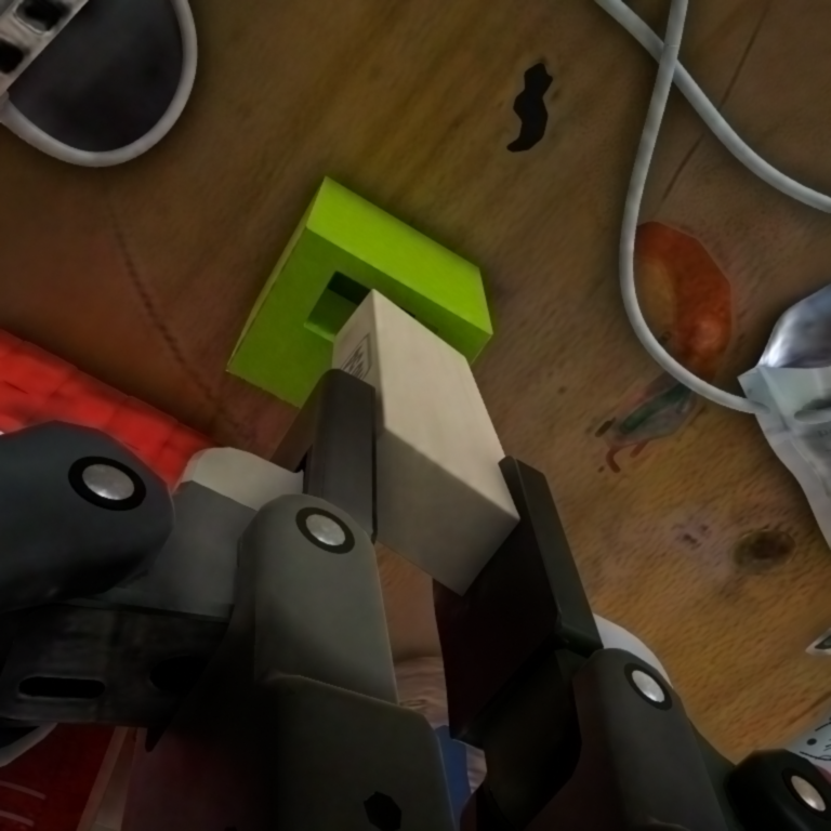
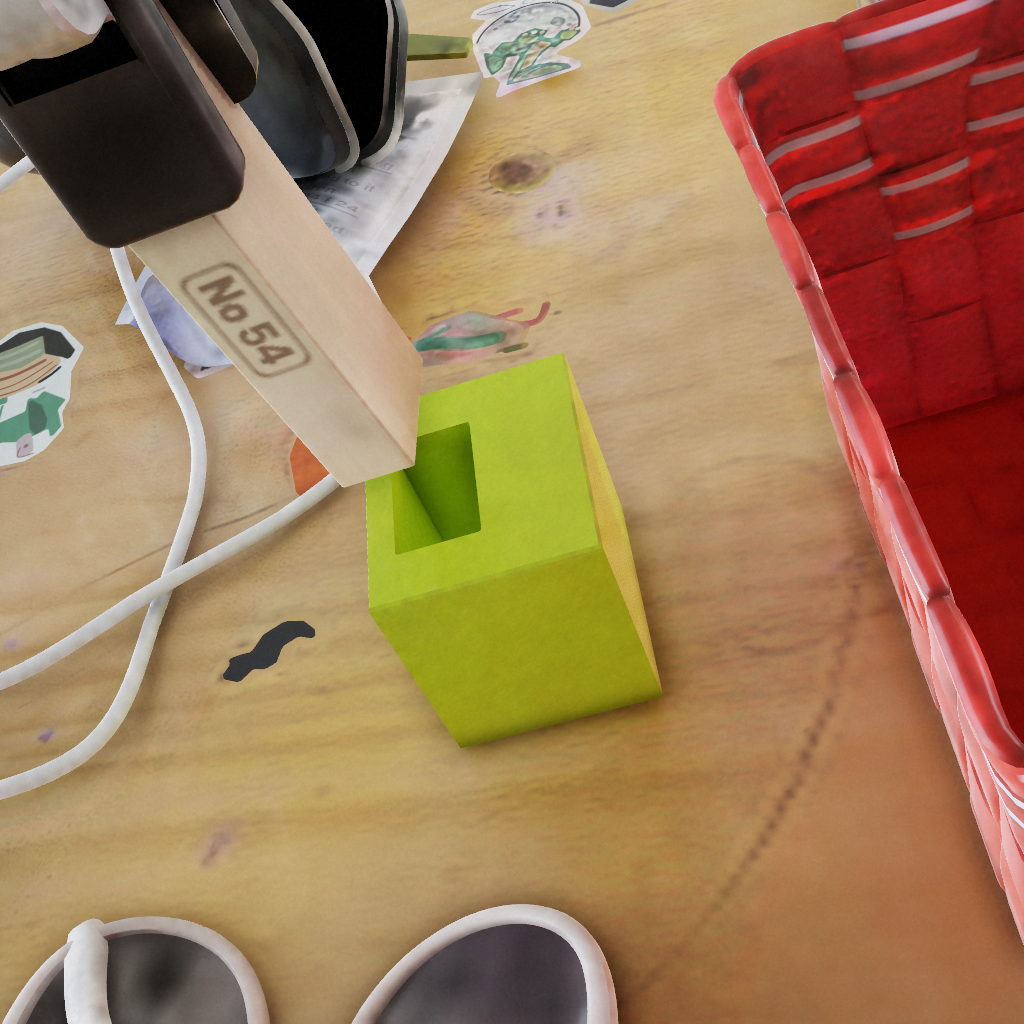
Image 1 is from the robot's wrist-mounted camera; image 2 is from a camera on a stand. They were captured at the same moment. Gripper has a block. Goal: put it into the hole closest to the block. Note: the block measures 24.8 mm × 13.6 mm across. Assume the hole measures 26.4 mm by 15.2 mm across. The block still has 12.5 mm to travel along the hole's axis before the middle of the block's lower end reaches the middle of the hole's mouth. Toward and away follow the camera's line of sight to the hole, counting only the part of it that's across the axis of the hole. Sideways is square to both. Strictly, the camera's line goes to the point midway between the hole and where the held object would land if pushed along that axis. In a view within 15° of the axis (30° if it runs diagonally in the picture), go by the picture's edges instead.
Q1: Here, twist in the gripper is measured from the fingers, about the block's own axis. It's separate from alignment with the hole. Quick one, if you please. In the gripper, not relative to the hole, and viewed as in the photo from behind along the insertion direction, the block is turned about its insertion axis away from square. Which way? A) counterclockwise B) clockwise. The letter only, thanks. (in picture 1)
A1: B
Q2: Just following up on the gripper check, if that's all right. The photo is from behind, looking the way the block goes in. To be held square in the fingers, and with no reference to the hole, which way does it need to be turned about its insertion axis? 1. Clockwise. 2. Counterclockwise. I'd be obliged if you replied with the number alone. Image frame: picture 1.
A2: 2
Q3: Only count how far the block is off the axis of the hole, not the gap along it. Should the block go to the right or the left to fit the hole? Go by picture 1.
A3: It should go to the left.
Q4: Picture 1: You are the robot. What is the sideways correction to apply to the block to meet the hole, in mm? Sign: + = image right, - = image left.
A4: -7 mm
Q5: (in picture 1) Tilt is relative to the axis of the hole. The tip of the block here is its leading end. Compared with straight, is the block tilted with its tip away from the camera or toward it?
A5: It's tilted with its tip away from the camera.
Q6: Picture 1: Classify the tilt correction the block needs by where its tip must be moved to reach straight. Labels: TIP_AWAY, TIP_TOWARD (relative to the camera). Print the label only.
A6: TIP_TOWARD
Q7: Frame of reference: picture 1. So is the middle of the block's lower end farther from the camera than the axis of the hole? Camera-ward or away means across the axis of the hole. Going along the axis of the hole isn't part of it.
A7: No
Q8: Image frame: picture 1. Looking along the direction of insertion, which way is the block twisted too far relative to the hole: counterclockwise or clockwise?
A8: clockwise
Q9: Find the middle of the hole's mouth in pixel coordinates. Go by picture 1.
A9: [371, 327]
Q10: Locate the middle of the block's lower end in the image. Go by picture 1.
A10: [400, 348]
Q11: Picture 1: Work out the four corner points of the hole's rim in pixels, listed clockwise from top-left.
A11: [336, 269], [439, 329], [404, 381], [302, 326]
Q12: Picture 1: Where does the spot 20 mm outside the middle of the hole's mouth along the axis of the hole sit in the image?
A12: [367, 366]
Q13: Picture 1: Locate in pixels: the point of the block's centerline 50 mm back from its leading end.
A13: [416, 442]
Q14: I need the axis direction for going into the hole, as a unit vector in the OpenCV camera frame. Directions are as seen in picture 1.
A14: [0.00, -0.48, 0.88]
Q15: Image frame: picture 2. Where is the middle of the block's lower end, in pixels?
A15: [384, 422]
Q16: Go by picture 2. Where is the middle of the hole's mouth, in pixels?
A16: [433, 485]
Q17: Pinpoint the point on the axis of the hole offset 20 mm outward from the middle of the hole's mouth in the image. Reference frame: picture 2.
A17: [391, 406]
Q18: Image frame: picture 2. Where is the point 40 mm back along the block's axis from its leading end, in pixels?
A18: [248, 252]
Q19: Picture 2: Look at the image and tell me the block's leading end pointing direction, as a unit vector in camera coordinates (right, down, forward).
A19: [0.42, 0.57, 0.70]
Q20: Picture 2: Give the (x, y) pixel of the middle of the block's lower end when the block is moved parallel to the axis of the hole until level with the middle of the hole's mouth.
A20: [410, 470]
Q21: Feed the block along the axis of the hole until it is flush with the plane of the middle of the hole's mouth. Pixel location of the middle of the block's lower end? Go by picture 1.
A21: [401, 325]
